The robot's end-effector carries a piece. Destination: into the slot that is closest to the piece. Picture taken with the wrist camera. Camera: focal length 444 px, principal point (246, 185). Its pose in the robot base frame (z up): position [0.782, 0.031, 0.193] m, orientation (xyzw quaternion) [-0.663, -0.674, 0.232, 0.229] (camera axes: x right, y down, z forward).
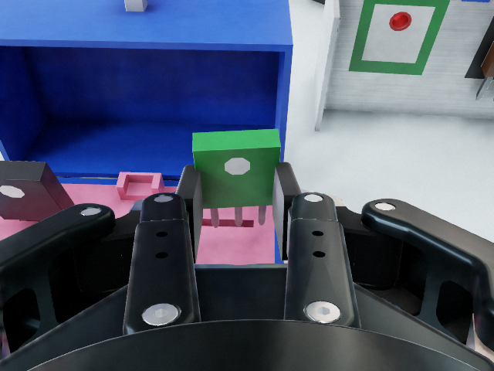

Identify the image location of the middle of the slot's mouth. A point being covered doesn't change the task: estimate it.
(226, 223)

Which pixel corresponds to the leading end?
(238, 225)

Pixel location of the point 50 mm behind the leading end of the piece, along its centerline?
(236, 147)

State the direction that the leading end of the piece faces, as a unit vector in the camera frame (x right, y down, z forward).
[0.00, 0.62, 0.78]

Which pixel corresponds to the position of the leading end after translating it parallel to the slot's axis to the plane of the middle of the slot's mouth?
(239, 235)

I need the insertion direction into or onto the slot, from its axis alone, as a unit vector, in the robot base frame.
[0.00, 0.00, -1.00]

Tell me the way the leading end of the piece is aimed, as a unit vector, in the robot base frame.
[0.00, 0.00, -1.00]

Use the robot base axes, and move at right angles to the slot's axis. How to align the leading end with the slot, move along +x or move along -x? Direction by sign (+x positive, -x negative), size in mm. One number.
-7

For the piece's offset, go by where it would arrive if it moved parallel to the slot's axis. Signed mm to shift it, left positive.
5 mm

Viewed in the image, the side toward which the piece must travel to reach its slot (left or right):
Left

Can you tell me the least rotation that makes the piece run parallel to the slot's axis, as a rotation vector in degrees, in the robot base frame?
[0, 0, 0]

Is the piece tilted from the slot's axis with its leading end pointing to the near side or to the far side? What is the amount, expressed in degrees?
0 degrees

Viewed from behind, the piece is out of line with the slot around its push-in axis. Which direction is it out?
Counterclockwise

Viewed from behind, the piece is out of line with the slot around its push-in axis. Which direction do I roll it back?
Clockwise

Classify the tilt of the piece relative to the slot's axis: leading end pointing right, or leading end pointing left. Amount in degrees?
0 degrees

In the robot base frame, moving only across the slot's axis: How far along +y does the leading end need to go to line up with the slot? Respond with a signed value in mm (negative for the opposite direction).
-6

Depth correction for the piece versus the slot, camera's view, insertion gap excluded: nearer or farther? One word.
farther

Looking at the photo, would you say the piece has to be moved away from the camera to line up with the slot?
Yes
